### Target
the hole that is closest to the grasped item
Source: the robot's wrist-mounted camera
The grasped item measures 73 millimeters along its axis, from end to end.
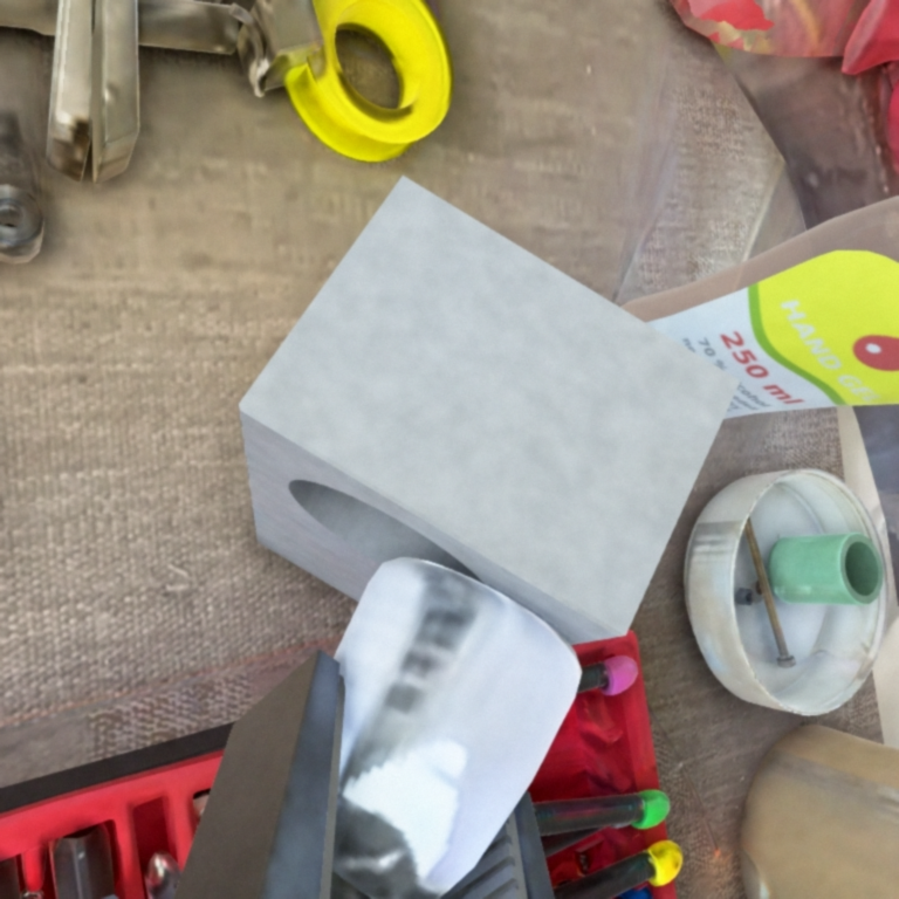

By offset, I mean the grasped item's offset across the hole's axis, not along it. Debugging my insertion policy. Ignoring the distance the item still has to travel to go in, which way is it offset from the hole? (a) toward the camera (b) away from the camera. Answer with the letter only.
b
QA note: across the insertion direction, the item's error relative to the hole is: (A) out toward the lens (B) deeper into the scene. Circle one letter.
B
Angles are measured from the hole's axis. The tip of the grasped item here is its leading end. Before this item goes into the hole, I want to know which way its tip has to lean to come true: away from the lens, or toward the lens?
Toward the lens
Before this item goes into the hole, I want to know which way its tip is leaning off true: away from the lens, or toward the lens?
Away from the lens
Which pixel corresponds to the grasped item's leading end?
[483, 612]
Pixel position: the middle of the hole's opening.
[390, 546]
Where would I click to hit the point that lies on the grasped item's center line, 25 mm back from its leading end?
[420, 733]
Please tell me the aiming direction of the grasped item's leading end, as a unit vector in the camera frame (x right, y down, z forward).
[0.47, -0.80, 0.38]
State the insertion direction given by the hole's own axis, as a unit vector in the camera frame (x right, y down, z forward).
[0.48, -0.81, 0.35]
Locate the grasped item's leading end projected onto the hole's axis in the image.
[386, 552]
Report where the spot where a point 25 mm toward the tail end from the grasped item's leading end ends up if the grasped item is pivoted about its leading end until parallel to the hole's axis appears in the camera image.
[419, 733]
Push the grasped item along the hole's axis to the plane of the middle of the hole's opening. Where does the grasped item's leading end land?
[486, 606]
